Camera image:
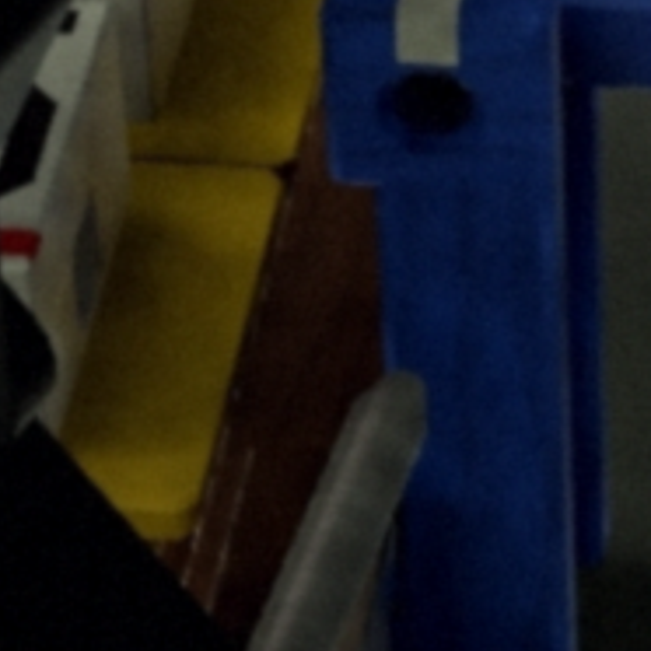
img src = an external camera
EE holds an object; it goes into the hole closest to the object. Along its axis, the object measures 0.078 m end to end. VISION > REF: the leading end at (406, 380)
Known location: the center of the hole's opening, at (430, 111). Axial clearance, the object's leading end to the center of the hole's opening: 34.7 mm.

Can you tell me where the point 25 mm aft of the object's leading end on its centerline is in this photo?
(298, 633)

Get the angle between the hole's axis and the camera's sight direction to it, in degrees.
39°

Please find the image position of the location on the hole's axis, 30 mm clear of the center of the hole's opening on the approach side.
(370, 350)

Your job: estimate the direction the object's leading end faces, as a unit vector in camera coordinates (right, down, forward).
[0.29, -0.72, 0.63]

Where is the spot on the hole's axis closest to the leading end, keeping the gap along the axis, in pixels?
(360, 389)

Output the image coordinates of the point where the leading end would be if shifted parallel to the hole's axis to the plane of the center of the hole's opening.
(474, 101)

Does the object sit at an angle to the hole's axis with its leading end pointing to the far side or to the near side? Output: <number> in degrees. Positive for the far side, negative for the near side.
-11

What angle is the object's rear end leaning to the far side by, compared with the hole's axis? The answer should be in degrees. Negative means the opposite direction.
11

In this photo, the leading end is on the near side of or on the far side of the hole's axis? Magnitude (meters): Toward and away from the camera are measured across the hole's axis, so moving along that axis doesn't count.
Near side, 0.002 m

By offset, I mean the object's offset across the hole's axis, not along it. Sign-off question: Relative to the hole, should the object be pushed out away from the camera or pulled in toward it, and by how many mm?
Out away from the camera, 2 mm

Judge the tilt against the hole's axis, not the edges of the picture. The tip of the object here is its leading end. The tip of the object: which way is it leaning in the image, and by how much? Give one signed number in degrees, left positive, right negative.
-7°

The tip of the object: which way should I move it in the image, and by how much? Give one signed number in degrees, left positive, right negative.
7°
